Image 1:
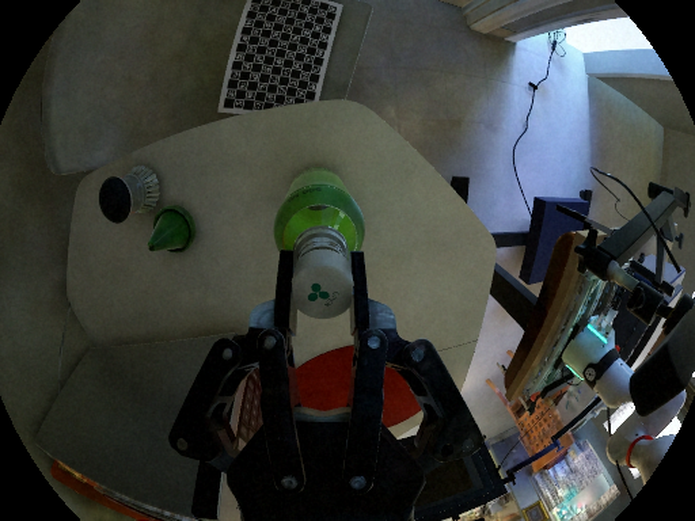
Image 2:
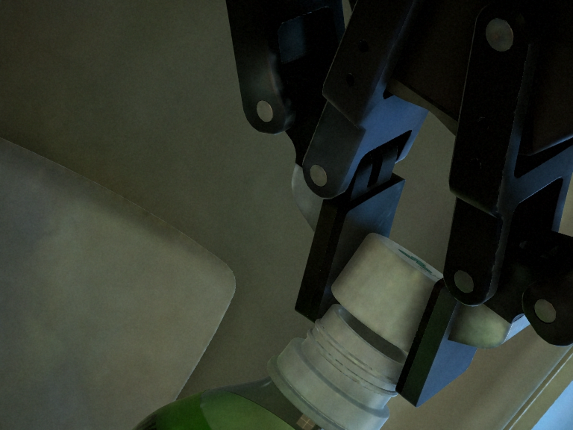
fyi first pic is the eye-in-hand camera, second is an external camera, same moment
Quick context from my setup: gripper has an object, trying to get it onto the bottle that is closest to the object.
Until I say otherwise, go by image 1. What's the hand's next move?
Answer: Tilt the object's rear end 3° right, pivoting on its leading end. Shift the object 2.3 mm to the near side. Then guide it straight on.
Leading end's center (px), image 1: [323, 275]
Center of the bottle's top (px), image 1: [321, 268]
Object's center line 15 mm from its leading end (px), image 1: [322, 291]
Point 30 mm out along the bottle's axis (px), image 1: [324, 302]
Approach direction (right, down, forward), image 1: [-0.12, -0.44, 0.89]
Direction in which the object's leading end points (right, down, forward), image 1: [-0.06, -0.43, 0.90]
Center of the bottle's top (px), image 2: [373, 335]
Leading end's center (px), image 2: [380, 324]
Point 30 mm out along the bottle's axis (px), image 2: [450, 238]
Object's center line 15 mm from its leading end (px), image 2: [416, 273]
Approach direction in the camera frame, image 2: [-0.59, 0.79, 0.16]
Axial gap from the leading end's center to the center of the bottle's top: 3.6 mm
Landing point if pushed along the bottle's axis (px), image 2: [371, 336]
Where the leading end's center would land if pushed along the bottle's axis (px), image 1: [322, 272]
